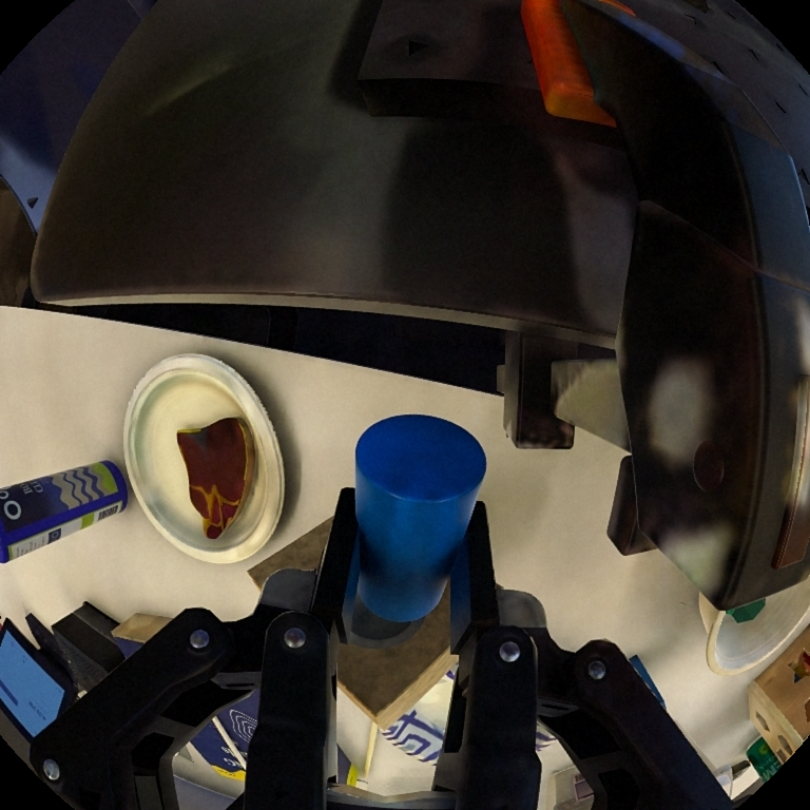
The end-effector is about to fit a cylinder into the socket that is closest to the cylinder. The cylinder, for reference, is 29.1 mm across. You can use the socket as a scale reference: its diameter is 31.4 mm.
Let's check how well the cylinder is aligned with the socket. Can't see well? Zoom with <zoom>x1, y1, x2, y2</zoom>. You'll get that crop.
<zoom>250, 420, 550, 720</zoom>
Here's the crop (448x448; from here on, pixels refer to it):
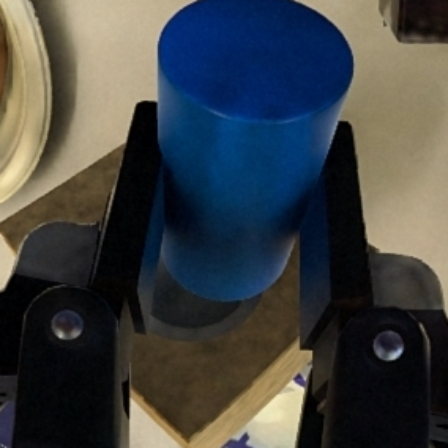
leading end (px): (224,244)
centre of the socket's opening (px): (190,275)
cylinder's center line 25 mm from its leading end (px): (234,184)
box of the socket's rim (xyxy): [132, 228, 249, 328]
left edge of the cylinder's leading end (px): (159,248)
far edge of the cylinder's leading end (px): (217,193)
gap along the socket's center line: 24.5 mm
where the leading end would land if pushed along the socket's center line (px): (227,289)

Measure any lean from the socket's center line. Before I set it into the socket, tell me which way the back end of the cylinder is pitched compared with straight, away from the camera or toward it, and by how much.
Toward the camera by 2°

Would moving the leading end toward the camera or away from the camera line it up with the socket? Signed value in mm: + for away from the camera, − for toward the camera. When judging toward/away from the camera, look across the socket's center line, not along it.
5.4

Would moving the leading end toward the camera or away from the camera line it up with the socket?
away

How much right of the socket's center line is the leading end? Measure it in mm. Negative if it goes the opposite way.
9.1

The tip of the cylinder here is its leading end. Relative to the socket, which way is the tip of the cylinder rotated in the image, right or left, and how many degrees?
Left, 6 degrees
